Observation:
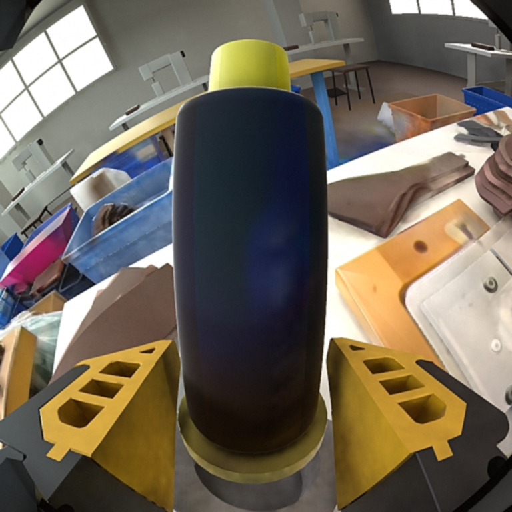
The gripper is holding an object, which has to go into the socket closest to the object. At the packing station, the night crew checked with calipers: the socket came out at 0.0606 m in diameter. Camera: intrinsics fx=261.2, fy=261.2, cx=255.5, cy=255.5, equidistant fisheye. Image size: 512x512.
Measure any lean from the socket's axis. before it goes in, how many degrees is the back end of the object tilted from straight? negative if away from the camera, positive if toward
+2.6°
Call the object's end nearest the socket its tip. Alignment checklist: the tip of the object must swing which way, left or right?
left
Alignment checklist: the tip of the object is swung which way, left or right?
right
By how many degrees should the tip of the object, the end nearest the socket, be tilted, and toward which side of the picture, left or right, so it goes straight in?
9.2° to the left
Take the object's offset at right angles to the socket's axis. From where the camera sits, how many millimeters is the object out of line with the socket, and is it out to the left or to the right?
6.8 mm, to the left
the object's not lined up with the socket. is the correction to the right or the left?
to the right
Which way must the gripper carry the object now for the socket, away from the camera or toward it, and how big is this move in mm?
Toward the camera, 2.2 mm.
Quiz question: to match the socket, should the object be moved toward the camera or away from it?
Toward it
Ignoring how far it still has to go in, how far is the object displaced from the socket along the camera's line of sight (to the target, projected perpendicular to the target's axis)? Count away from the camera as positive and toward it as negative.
+2.2 mm
